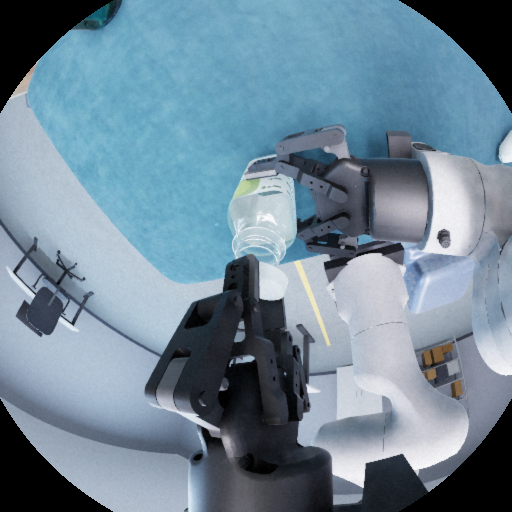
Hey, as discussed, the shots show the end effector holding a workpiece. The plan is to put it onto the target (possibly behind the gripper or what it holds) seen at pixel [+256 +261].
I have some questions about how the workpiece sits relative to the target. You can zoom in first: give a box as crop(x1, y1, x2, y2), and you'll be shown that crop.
crop(210, 230, 310, 330)
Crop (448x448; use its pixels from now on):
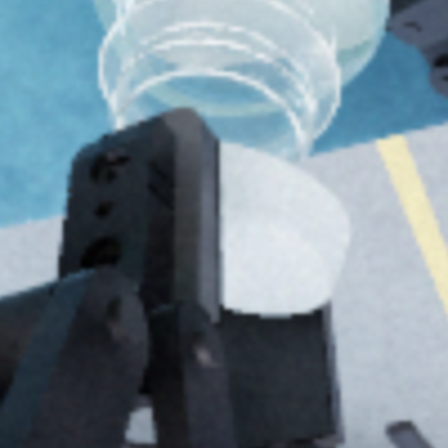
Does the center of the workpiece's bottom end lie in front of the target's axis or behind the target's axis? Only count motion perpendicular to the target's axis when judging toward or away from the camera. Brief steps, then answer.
Leading end at [241, 206], target at [209, 140]
Gap along the axis ≈ 5.7 mm
Pushed straight on, it lands at [245, 181]
Its miss has a component of 36.0 px away from the viewer
Scale that way ≈ 3.8 px/mm
Offset = 36.0 / 3.8 = 9.5 mm
So: Behind
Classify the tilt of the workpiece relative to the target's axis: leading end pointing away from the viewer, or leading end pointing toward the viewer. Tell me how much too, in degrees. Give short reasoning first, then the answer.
If it were straight, the workpiece would be seen about 51° from end-on
It's seen about 62° from end-on
Its back end leans 62 - 51 = 11° away from the viewer, so its leading end points toward the viewer
So: Toward, 11°
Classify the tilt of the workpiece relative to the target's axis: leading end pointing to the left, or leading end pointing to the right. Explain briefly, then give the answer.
Leading end at [241, 206]
10 mm back along its center line: [224, 255]
If it were straight, that would be at [236, 252]
The difference has a component of 11.1 px to the left
At about 5.96 px/mm, that's 11.1 / 5.96 = 1.9 mm
Its back end leans asin(1.9 / 10) = 11° that way, so its leading end points to the right
So: Right
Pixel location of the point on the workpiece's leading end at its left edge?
[136, 172]
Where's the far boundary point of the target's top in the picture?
[202, 199]
